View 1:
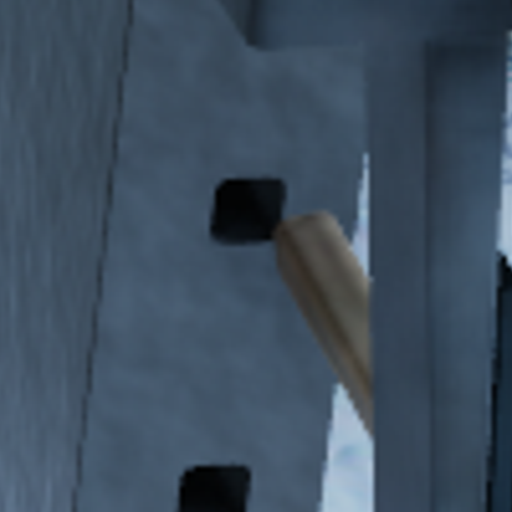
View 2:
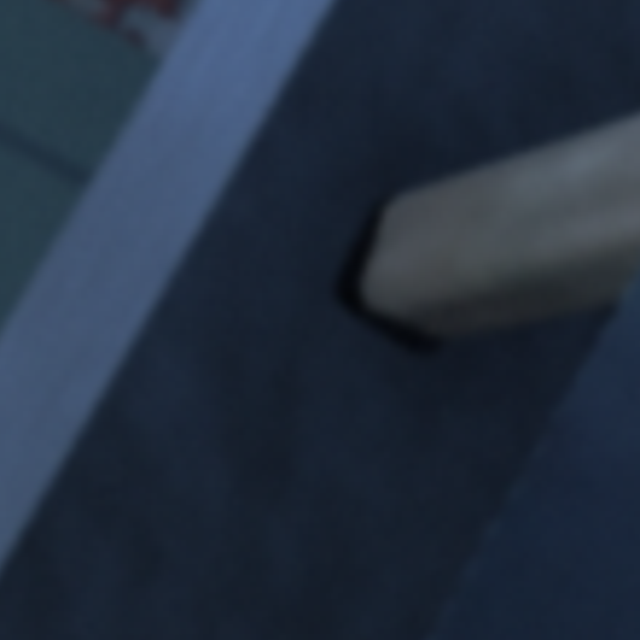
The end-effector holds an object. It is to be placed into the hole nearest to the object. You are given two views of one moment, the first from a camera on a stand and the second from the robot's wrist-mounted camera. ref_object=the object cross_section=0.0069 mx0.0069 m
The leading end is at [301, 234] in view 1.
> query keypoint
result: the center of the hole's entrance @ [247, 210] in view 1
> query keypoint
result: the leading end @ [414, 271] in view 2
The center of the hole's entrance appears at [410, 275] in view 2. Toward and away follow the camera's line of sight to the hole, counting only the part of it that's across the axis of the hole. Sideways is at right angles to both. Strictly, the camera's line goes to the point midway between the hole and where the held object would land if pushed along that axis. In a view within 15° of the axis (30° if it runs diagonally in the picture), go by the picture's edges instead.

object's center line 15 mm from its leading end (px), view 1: [339, 302]
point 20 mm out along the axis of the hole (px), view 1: [301, 300]
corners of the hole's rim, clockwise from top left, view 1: [216, 179], [287, 176], [279, 242], [208, 245]
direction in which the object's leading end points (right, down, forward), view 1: [-0.30, -0.43, 0.85]
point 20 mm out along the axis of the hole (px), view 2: [534, 235]
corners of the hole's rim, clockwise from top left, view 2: [387, 184], [493, 255], [432, 366], [324, 296]
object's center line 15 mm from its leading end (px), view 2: [517, 243]
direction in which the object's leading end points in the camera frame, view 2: [-0.41, 0.12, 0.91]
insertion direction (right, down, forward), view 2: [-0.39, 0.13, 0.91]
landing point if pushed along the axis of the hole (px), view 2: [355, 290]
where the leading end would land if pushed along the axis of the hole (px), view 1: [273, 188]

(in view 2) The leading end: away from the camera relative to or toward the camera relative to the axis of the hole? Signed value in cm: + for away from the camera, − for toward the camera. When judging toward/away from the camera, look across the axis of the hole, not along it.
-0.36

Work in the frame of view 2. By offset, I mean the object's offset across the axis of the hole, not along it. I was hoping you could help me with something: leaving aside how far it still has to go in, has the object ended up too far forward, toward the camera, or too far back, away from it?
forward

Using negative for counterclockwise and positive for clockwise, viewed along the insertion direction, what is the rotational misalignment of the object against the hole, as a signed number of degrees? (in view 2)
-12°

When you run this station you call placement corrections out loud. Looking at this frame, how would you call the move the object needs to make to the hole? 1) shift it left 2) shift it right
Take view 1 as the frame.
1

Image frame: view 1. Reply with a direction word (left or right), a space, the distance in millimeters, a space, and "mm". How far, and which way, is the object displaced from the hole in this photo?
right 3.5 mm

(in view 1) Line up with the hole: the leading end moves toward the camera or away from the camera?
away

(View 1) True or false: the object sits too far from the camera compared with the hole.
False
